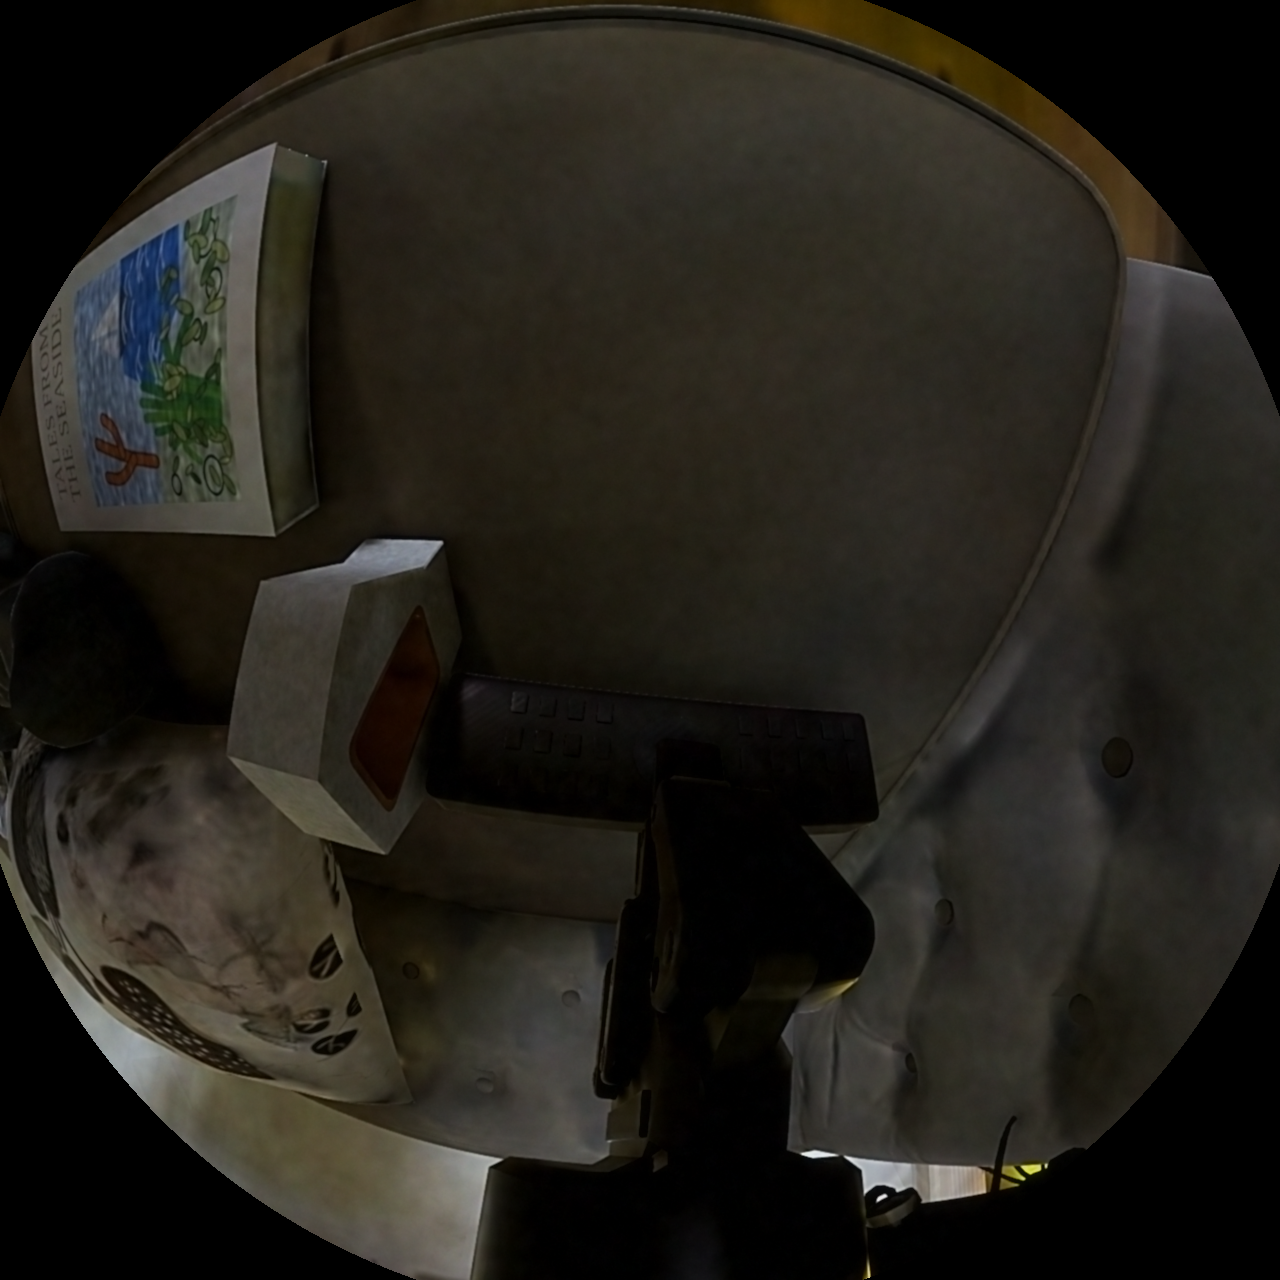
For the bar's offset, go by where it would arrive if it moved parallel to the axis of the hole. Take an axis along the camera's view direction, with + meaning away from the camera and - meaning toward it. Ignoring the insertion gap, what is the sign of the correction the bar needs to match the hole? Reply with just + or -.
-
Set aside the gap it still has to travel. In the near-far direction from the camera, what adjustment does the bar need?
Move it nearer the camera.
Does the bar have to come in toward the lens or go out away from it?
in
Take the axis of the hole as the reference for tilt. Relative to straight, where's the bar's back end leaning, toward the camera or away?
It's leaning away from the camera.
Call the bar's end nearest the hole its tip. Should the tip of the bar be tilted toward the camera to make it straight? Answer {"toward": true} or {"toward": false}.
{"toward": false}
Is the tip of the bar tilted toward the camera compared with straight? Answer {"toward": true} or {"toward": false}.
{"toward": true}
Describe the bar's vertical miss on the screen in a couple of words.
Too far down
